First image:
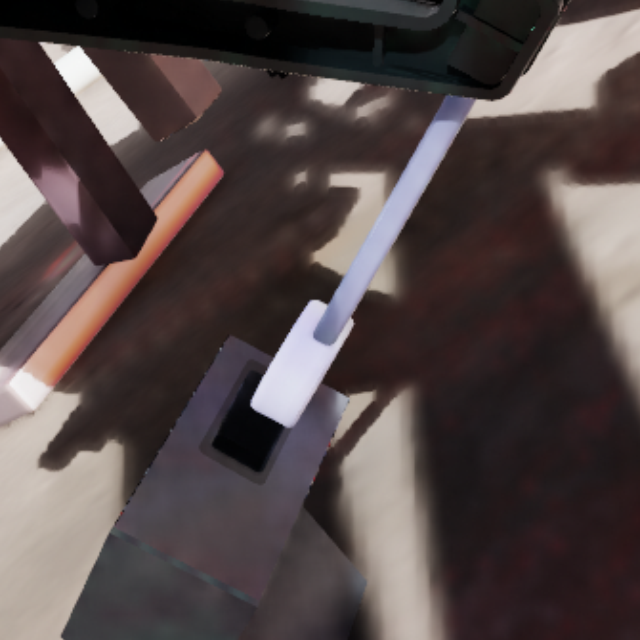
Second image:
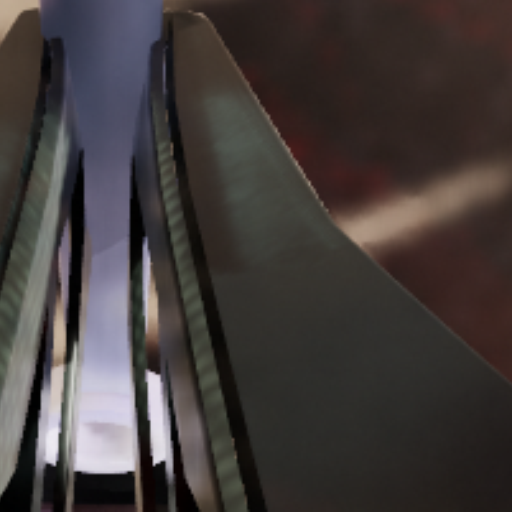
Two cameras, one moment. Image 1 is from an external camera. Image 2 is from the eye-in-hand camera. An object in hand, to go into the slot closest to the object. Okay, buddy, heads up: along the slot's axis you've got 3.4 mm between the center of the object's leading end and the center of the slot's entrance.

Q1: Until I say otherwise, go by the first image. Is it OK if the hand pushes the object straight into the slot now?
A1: No. Swing the object's back end 6.7 deg towards the camera, pivoting on its leading end. Turn it 3.2 deg counterclockwise, as seen from its back end. Shift the object 1.9 mm left. Then slide it straight in.
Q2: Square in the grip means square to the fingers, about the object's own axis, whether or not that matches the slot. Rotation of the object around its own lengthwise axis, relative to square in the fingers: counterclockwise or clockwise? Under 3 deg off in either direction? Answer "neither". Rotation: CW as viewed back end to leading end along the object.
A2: neither
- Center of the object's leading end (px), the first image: (276, 409)
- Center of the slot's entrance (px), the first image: (255, 419)
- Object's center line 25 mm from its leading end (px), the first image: (352, 276)
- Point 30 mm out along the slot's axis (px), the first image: (336, 269)
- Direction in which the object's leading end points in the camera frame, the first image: [-0.48, 0.70, 0.53]
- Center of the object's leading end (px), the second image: (102, 451)
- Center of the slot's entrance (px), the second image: (100, 475)
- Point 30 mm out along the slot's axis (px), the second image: (130, 365)
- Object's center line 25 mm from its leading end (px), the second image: (99, 354)
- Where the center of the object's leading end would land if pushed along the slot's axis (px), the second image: (99, 462)
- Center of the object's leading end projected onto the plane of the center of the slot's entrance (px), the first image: (267, 425)
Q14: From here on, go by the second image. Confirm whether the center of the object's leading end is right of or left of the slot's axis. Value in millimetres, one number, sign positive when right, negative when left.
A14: -0.5
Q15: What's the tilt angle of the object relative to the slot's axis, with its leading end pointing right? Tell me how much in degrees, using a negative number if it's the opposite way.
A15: 6.7
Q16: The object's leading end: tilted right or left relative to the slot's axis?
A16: Right
